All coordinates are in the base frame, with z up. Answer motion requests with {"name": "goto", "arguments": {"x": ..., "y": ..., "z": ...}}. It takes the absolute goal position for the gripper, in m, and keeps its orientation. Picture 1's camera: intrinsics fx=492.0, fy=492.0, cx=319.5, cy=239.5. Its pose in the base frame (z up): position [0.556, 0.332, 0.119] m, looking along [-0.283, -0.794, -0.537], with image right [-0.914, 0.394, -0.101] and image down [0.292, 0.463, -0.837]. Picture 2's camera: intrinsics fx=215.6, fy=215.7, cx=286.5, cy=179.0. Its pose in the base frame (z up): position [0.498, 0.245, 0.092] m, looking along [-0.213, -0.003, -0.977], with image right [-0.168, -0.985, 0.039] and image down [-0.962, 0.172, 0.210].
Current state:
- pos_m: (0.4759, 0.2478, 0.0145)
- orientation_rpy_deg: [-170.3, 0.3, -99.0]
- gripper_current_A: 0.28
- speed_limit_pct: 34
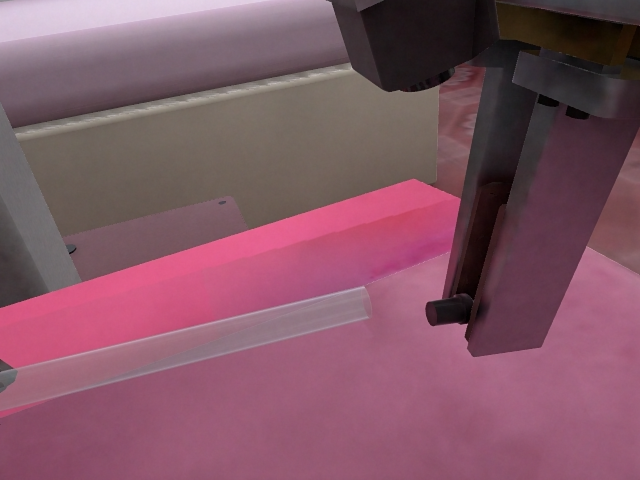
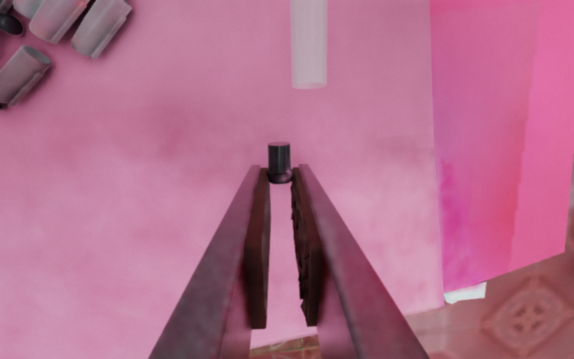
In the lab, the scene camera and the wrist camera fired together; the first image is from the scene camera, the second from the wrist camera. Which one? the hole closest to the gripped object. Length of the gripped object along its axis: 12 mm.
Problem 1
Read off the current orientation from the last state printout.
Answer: [-170.3, 0.3, -99.0]
